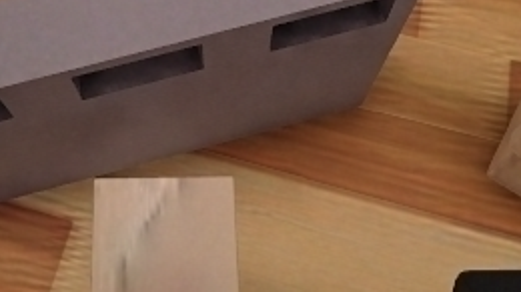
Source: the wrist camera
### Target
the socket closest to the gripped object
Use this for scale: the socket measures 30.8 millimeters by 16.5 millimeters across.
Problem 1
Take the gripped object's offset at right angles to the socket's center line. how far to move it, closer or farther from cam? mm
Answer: farther, 3.8 mm
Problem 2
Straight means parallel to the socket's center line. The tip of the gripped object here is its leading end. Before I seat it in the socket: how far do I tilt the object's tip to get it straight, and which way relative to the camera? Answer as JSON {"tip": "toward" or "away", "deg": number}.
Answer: {"tip": "away", "deg": 4}
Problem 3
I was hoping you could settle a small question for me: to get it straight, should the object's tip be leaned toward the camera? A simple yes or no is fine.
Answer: No
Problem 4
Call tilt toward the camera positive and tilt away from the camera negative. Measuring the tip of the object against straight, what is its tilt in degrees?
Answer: +4°
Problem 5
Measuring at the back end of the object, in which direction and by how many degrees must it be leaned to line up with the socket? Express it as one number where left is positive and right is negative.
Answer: -13°
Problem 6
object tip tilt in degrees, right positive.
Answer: 13
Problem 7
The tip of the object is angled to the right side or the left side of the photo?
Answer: It is angled to the right side.
